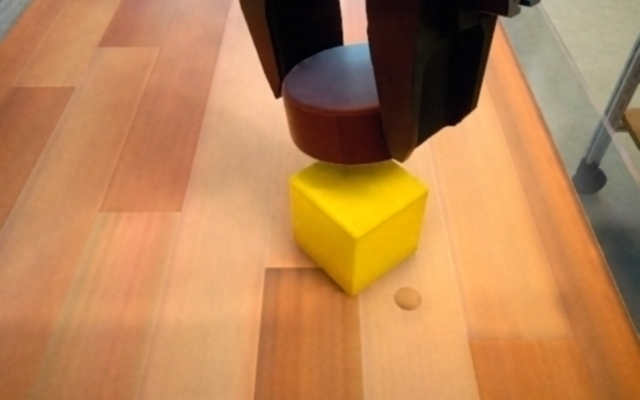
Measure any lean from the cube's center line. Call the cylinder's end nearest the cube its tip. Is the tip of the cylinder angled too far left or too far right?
Too far right
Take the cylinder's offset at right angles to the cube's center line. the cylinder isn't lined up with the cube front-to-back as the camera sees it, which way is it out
back, away from the camera
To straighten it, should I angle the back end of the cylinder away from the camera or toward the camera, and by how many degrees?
Toward the camera, 7 degrees
